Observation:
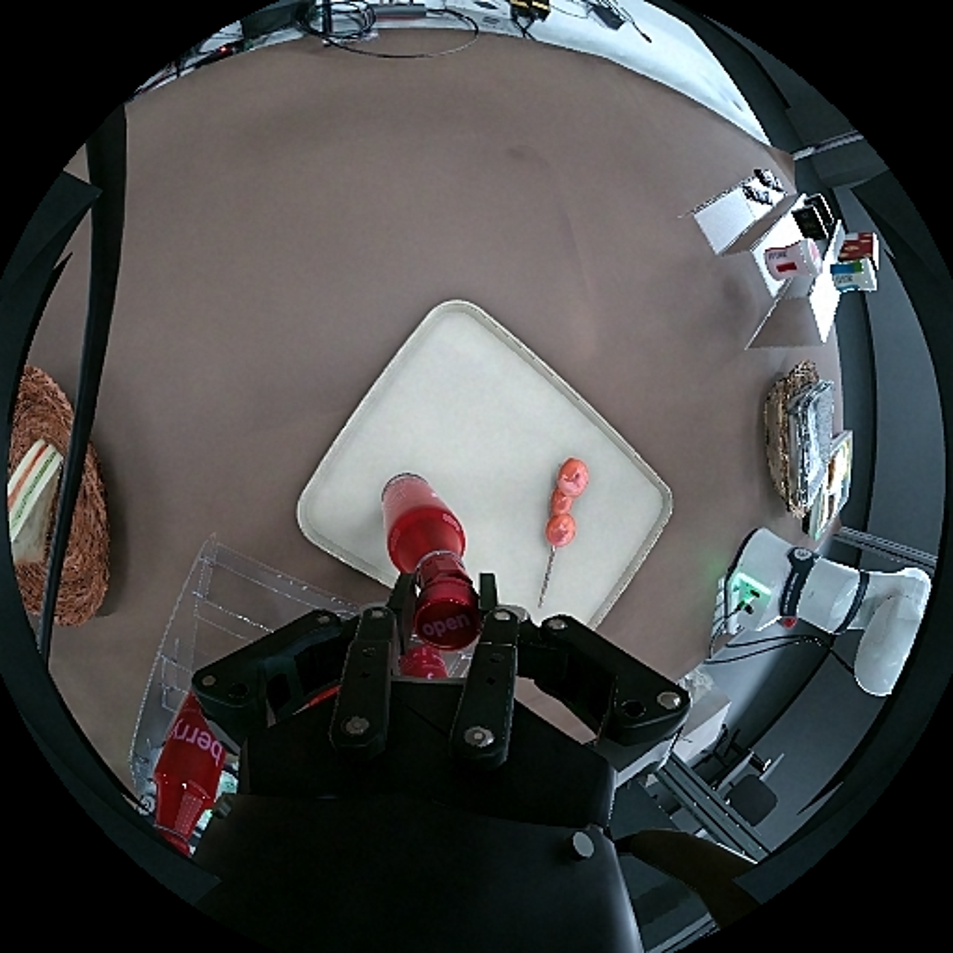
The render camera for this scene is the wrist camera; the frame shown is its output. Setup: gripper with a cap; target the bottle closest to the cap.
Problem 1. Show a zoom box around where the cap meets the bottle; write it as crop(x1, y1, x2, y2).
crop(340, 520, 530, 710)
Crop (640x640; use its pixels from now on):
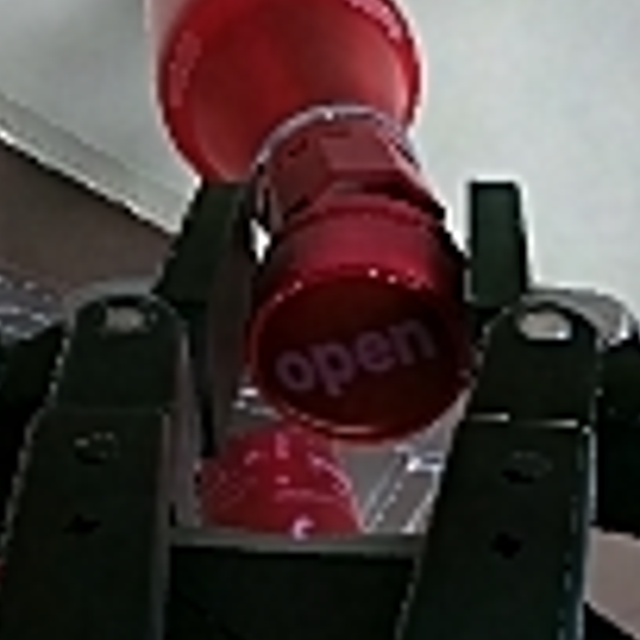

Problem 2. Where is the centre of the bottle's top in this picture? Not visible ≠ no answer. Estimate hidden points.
(363, 244)

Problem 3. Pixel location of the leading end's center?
(363, 291)

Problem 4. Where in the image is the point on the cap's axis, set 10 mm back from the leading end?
(360, 330)

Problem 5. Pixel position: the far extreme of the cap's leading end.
(400, 376)

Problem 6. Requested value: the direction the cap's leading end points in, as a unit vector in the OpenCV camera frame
[-0.02, -0.16, 0.99]

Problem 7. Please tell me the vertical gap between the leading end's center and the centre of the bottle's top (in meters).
0.0043

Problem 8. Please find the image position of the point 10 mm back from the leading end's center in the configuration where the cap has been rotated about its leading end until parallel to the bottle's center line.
(381, 330)

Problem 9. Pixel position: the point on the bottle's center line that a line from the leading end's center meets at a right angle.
(370, 259)

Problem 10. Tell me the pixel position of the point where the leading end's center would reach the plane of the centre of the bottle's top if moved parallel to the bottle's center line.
(356, 276)

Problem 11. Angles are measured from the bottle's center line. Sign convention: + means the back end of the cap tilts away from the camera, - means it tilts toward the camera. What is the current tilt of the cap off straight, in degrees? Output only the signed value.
-6

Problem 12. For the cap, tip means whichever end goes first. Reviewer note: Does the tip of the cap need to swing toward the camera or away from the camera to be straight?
The tip needs to swing 6° toward the camera.

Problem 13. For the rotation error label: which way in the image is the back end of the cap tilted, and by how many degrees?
Left, 14°

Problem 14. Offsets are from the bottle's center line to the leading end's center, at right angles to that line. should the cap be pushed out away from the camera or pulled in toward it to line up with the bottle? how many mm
pulled in toward the camera, 4.3 mm

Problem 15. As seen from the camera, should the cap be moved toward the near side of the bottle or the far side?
near
